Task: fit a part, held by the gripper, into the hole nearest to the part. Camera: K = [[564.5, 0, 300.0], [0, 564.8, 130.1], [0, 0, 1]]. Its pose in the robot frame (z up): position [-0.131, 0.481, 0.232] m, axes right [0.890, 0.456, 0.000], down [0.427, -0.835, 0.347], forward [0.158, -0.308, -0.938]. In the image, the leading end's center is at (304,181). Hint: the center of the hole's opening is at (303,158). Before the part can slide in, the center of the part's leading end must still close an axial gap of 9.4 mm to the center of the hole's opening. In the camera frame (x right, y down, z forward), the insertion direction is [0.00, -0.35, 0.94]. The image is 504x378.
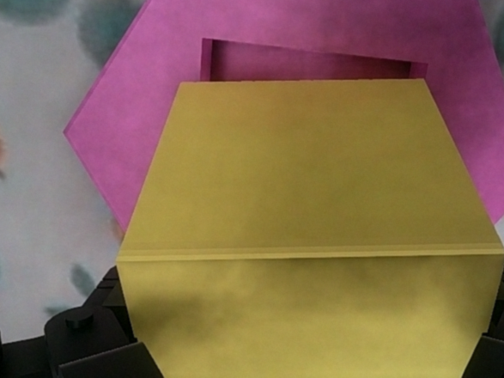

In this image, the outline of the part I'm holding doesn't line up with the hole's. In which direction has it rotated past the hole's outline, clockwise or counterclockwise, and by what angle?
Counterclockwise, 7°.

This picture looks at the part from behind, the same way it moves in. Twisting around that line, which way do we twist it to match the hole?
Clockwise.

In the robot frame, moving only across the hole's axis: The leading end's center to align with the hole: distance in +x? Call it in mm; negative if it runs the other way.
-2.0

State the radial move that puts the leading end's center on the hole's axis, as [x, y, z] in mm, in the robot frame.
[-2.0, 3.4, 0.0]

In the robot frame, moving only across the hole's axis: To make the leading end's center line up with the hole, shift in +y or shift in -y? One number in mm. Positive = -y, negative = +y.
-3.4

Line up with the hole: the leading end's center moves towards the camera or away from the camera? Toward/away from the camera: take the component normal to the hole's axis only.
towards

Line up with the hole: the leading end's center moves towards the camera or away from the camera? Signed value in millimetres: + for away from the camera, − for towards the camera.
-3.9

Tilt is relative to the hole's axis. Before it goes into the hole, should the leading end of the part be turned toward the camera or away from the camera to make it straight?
away

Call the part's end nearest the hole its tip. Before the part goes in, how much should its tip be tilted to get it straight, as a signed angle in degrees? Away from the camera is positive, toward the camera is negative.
+12°

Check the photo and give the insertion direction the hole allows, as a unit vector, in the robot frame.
[0.00, 0.00, -1.00]

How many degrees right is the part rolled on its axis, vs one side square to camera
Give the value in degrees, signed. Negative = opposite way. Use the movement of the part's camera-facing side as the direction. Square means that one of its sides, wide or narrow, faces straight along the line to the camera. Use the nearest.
1

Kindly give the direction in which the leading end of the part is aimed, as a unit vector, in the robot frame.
[-0.10, 0.18, -0.98]

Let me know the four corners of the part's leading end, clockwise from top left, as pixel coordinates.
(179,82), (426,78), (404,261), (205,264)

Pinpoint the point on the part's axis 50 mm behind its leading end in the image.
(307,308)

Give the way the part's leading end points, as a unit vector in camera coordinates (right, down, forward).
[-0.01, -0.53, 0.85]

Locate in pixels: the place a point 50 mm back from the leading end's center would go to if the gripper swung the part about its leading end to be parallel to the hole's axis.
(305,274)

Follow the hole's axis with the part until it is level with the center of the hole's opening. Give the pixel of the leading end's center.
(304,169)

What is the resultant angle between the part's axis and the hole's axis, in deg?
12°
